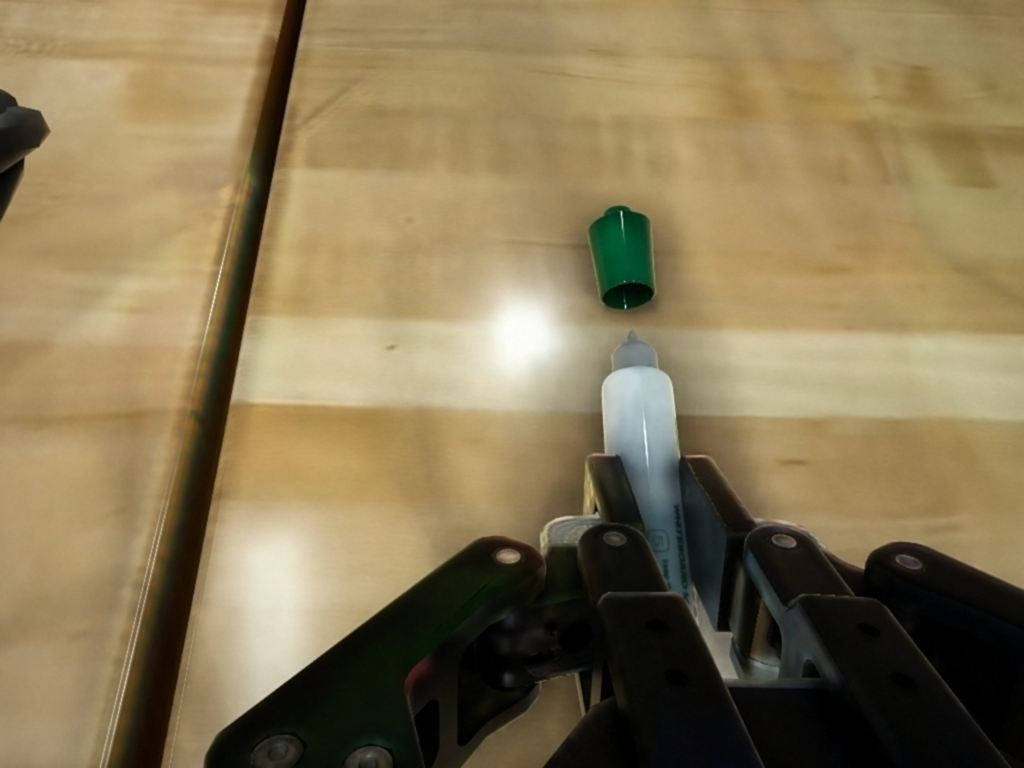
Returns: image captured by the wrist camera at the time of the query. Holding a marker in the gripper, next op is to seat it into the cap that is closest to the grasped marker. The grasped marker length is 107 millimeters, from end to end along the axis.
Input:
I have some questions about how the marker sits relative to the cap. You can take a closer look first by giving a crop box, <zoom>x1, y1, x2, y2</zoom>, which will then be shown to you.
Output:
<zoom>520, 230, 830, 540</zoom>
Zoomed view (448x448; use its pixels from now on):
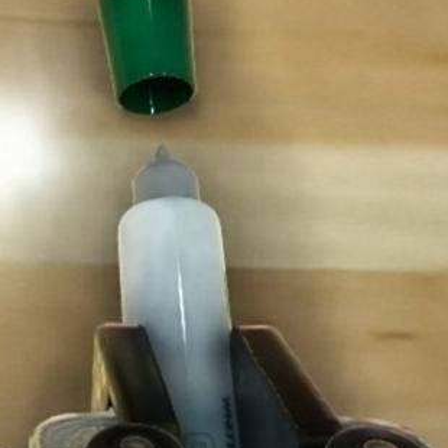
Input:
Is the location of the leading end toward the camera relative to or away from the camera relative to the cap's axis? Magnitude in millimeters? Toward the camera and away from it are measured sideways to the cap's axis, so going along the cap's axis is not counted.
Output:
Toward, 2.2 mm
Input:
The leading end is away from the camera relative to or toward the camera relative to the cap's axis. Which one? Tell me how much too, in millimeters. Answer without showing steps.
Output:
Toward, 2.2 mm
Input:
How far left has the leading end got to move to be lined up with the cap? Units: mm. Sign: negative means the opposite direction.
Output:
-0.1
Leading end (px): [161, 146]
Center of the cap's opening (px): [155, 95]
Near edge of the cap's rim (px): [153, 76]
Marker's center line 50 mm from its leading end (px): [183, 410]
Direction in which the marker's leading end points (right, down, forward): [0.01, -0.88, 0.48]
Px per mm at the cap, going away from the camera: 2.6
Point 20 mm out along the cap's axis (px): [168, 190]
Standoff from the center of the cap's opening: 12.0 mm
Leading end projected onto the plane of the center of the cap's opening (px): [154, 89]
